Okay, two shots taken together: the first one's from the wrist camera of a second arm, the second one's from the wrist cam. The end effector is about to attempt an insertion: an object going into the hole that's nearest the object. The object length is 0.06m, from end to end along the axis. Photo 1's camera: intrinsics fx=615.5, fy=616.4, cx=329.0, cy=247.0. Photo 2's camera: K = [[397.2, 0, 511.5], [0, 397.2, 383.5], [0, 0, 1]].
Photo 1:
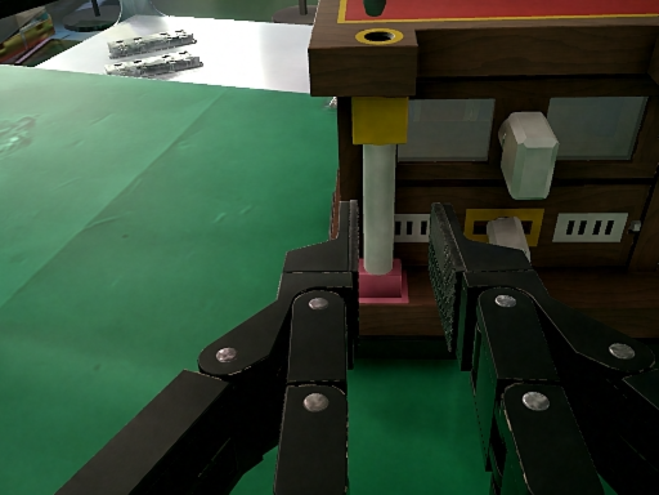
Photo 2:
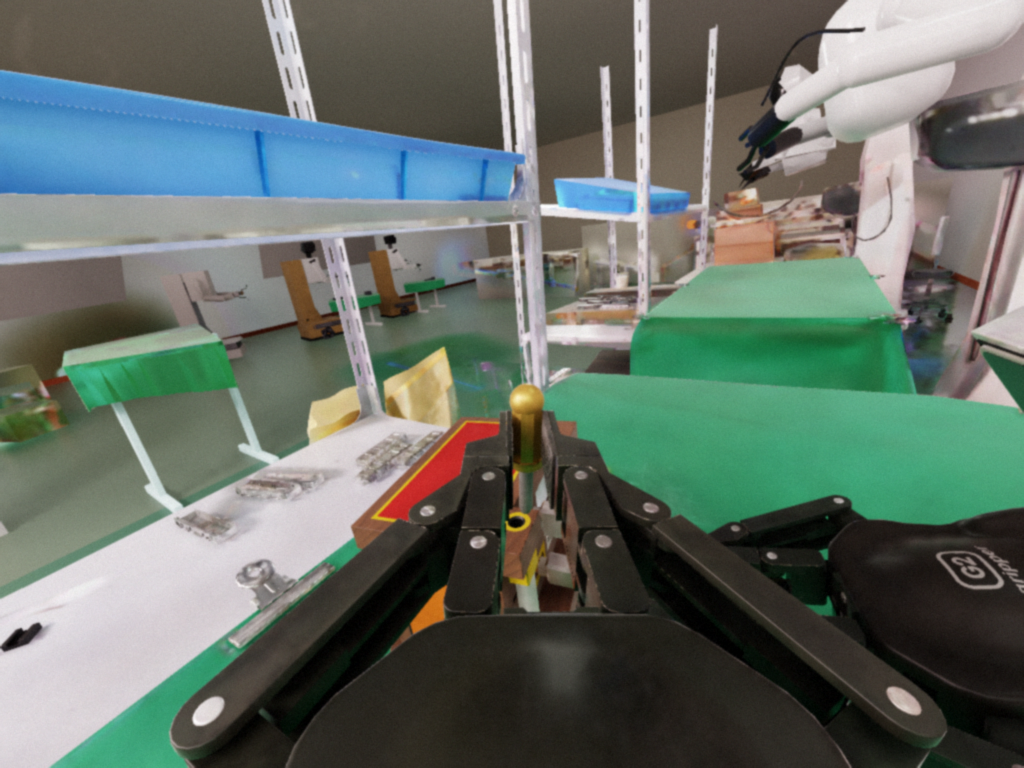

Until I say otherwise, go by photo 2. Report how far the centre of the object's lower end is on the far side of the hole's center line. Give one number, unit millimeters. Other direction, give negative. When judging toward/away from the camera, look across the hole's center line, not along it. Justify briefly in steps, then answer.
Photo 2: leading end at (525, 511), hole at (516, 521)
Photo 1: leading end at (373, 14), hole at (379, 36)
Let g be the gap along the axis, d the offset away from photo 2's camera, and s the offset to the right in photo 2
s ≈ 4.7 mm
In photo 2 it looks 3.6 mm out along the axis: 0.78 g + 0.63 d - 0.01 s = 3.6
In photo 1 it looks -1.4 mm across the axis (right is positive): 0.91 d + 0.41 s = -1.4
Solving: g = 7.6 mm, d = -3.7 mm
So: -3.7
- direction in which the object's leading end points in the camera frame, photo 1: [-0.01, 0.73, 0.69]
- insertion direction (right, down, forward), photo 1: [0.04, 0.79, 0.61]
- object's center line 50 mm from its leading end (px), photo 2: (526, 407)
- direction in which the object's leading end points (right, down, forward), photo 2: [0.00, 0.94, 0.33]
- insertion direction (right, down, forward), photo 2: [0.12, 0.93, 0.34]
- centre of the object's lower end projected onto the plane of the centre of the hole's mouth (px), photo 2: (527, 525)
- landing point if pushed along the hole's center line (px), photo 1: (373, 43)
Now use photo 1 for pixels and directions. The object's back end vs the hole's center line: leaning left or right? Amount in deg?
right, 3 degrees
